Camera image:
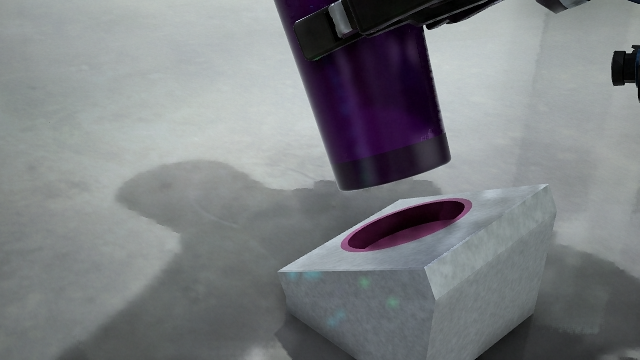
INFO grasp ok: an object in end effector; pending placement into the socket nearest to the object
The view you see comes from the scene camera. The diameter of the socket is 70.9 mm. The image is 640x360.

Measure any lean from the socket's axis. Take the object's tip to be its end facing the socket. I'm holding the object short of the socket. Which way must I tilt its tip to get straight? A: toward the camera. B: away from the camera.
B
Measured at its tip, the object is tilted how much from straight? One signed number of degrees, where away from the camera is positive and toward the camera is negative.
-6°
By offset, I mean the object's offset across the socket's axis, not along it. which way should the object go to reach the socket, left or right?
left
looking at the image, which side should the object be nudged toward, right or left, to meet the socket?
left
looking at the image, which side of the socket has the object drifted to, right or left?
right
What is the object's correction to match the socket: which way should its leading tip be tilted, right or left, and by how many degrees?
Right, 3 degrees
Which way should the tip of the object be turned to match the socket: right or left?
Right
